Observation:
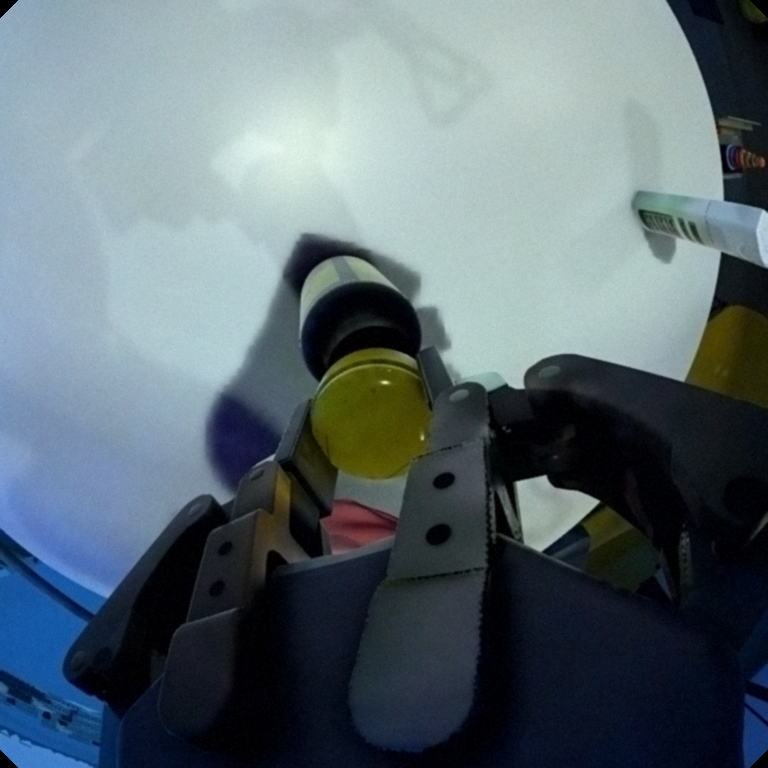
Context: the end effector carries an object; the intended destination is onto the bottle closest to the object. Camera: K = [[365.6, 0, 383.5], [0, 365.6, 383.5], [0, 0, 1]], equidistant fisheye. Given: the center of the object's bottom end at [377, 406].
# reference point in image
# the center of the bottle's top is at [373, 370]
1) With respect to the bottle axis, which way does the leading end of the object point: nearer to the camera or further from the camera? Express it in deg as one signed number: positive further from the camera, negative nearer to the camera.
6.7

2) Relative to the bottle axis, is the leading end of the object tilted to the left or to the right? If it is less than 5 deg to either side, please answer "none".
Right

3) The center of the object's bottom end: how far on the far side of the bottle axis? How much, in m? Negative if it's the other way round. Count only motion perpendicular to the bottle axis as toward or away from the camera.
0.008

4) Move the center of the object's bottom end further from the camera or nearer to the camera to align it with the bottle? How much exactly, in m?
Nearer, 0.008 m

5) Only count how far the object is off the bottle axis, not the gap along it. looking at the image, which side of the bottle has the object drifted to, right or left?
left

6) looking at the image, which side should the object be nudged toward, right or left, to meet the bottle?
right

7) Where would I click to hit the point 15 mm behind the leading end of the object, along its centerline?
[377, 430]

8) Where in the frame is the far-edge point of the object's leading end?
[394, 453]

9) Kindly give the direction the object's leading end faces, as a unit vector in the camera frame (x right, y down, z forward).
[-0.02, -0.41, 0.91]

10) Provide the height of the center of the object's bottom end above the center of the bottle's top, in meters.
0.008 m

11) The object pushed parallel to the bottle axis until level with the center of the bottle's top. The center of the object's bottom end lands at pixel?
[372, 393]
